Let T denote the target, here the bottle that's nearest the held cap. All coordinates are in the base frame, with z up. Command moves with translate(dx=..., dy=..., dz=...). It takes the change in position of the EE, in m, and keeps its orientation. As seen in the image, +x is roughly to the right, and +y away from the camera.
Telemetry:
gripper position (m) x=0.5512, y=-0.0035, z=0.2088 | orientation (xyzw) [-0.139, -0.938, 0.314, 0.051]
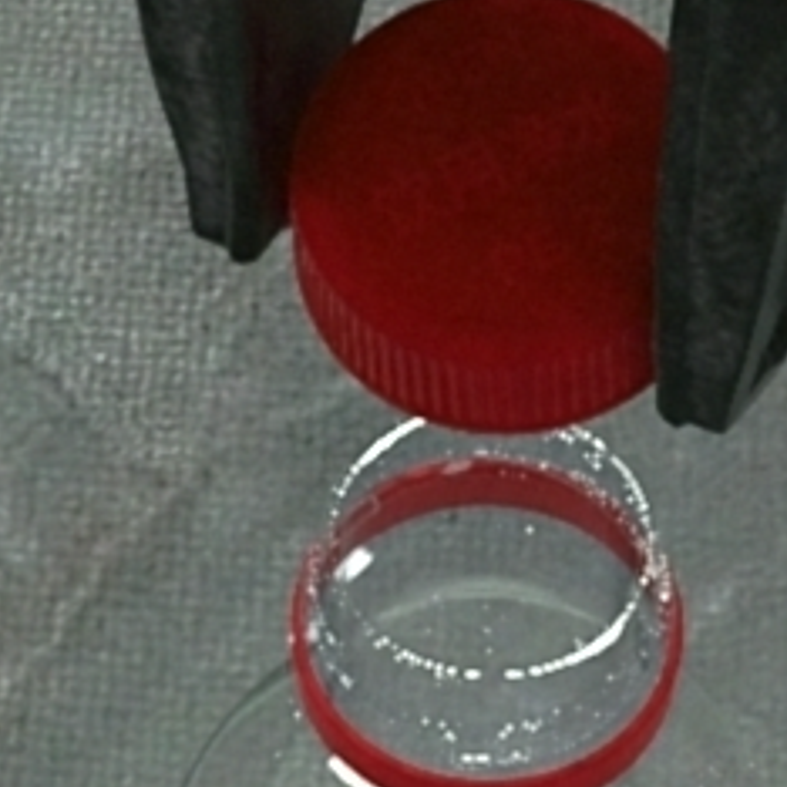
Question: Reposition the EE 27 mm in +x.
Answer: translate(dx=0.0270, dy=0.0000, dz=0.0000)

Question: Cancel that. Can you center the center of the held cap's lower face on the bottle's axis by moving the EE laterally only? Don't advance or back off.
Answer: translate(dx=-0.0003, dy=-0.0016, dz=0.0000)
